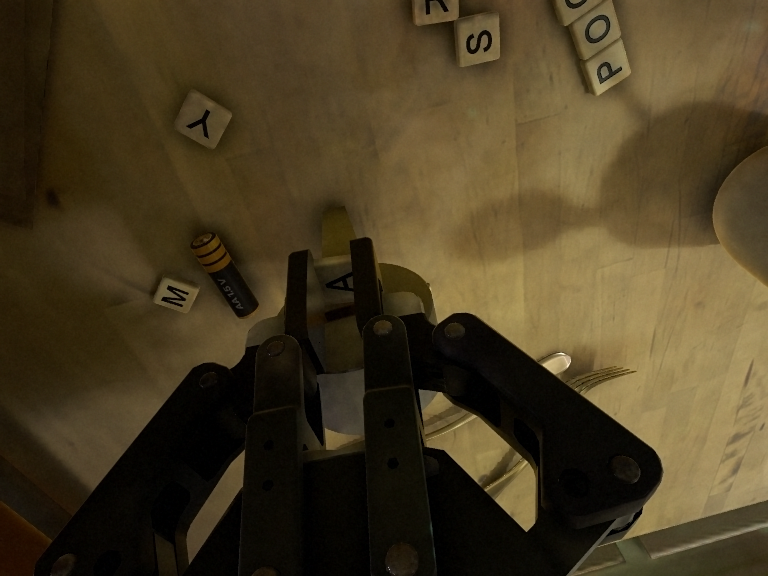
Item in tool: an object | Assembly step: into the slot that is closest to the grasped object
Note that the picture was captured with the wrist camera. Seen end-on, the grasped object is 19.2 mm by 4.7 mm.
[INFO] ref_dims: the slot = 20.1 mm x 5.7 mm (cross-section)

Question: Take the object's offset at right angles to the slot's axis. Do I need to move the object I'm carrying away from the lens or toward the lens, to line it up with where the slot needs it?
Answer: I need to move it toward the lens.

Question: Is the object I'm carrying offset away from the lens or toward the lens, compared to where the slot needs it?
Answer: It's offset away from the lens.

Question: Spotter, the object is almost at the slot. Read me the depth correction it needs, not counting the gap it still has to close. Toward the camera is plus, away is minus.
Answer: +3.1 mm

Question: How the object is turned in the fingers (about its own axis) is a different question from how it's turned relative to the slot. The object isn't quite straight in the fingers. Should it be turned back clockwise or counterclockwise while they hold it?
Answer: It should be turned back counterclockwise, 6 degrees.

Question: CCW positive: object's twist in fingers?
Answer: -6°

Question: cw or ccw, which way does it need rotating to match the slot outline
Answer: ccw

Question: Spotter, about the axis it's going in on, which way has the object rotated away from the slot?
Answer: Clockwise

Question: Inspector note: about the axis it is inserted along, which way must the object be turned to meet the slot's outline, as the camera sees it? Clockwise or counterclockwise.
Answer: counterclockwise

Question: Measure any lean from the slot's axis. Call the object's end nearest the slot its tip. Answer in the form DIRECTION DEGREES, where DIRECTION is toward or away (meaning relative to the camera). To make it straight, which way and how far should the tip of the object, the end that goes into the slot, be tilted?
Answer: toward 6

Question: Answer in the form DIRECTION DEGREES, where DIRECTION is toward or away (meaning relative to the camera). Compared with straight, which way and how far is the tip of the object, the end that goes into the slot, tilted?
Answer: away 6

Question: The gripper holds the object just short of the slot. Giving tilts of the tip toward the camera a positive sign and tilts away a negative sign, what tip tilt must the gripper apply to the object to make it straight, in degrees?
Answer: +6°
